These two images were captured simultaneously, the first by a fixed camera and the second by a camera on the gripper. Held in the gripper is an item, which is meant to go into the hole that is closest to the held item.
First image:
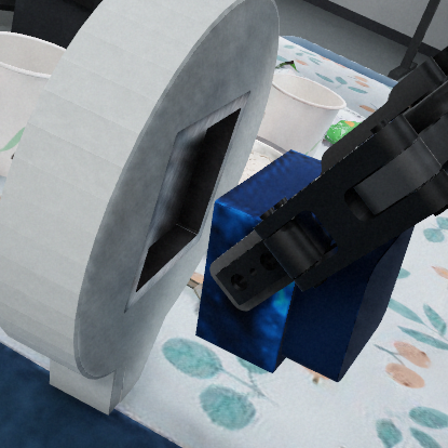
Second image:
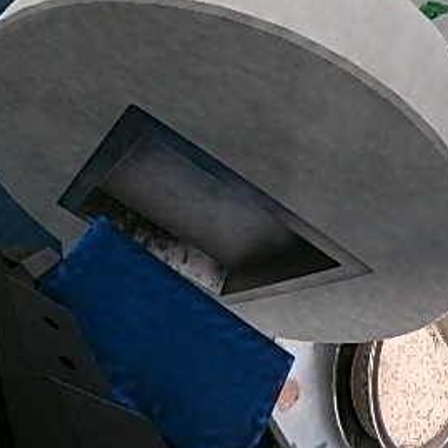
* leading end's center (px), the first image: (244, 240)
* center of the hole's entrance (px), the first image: (190, 196)
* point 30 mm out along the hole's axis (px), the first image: (255, 228)
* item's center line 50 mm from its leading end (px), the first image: (353, 288)
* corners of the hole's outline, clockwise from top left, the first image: (179, 145), (241, 107), (198, 234), (134, 293)
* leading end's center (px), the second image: (155, 321)
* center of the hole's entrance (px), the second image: (193, 234)
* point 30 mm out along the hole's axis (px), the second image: (153, 323)
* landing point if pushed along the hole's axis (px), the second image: (189, 247)
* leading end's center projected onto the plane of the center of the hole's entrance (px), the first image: (187, 213)

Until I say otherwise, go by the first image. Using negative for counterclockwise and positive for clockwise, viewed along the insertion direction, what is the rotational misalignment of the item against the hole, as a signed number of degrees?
-6°

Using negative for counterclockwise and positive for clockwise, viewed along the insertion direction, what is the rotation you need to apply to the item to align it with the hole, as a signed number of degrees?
+6°

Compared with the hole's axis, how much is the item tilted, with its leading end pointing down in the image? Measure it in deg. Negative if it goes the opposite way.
2

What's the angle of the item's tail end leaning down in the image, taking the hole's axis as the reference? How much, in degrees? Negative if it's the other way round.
-2

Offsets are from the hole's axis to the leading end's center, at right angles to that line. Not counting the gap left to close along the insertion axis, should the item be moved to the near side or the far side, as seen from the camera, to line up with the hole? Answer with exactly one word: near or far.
near

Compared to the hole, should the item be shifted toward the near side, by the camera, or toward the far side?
Toward the near side, 7.5 mm.

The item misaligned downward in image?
Yes

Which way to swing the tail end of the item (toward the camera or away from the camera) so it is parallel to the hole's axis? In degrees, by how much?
away, 12°

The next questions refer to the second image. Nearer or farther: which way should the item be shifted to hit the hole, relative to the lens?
Nearer

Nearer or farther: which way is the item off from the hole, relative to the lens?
Farther
